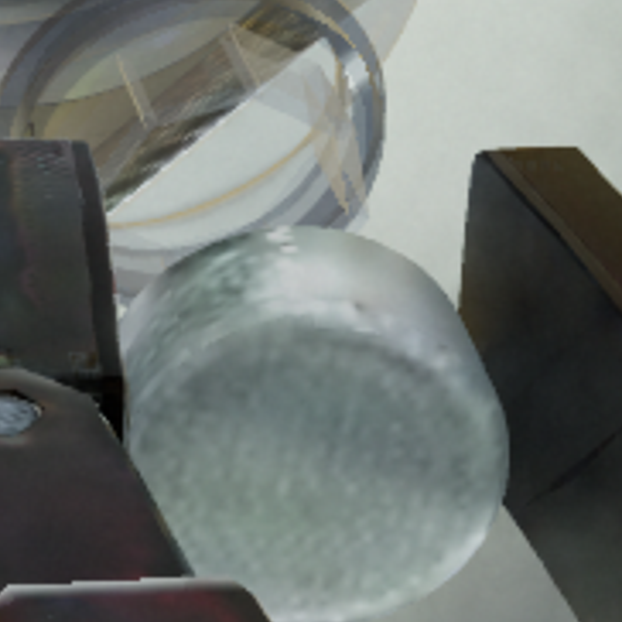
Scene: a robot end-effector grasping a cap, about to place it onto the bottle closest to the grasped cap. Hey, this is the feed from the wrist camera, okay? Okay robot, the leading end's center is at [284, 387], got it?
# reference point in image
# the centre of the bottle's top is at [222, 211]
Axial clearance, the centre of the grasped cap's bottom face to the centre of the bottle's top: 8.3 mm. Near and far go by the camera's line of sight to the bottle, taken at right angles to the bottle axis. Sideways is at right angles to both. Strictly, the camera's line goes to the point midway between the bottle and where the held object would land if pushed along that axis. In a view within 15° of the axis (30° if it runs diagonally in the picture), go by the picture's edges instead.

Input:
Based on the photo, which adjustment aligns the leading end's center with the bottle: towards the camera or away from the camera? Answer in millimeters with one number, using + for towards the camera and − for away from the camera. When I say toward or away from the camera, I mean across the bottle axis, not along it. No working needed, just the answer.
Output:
9

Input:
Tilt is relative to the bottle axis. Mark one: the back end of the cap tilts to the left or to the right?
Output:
left

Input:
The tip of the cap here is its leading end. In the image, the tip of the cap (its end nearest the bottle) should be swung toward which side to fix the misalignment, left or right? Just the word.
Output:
left

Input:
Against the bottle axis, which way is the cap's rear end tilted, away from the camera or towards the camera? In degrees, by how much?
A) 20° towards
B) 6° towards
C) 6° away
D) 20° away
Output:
B
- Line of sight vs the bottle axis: 40°
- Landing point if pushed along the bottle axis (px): [249, 310]
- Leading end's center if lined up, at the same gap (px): [256, 286]
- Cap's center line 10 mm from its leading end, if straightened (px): [329, 489]
